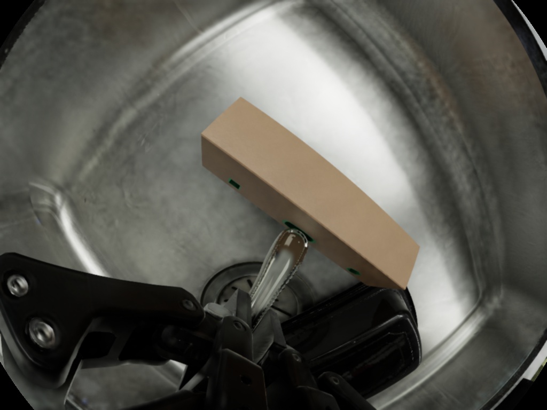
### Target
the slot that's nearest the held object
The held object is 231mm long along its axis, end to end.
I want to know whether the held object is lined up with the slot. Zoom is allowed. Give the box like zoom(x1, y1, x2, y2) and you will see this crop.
zoom(210, 200, 350, 340)
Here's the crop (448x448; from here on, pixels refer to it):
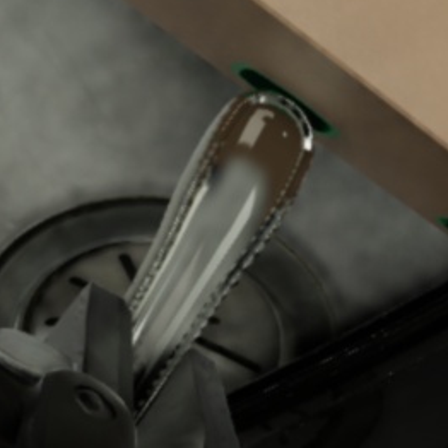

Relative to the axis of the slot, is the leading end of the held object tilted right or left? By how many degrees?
2 degrees left

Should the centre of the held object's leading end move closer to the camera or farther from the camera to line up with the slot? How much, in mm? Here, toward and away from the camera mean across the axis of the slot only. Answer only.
0.6 mm farther

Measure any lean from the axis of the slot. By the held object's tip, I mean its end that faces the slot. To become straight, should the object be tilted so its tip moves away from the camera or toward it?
It should be tilted so its tip moves toward the camera.

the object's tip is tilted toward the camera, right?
no

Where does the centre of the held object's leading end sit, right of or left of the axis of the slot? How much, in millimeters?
0.2 mm right

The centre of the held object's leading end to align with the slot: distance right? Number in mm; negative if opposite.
-0.2

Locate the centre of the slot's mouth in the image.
[285, 101]

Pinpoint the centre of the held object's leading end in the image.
[285, 104]

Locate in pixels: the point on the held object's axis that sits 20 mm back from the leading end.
[239, 186]

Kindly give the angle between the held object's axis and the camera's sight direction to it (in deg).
59

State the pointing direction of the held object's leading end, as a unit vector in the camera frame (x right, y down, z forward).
[0.48, -0.68, 0.55]

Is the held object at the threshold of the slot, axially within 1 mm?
Yes

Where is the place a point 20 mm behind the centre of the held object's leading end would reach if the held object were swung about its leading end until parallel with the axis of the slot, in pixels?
[232, 190]

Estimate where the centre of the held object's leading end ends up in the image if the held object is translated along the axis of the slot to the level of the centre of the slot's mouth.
[287, 101]
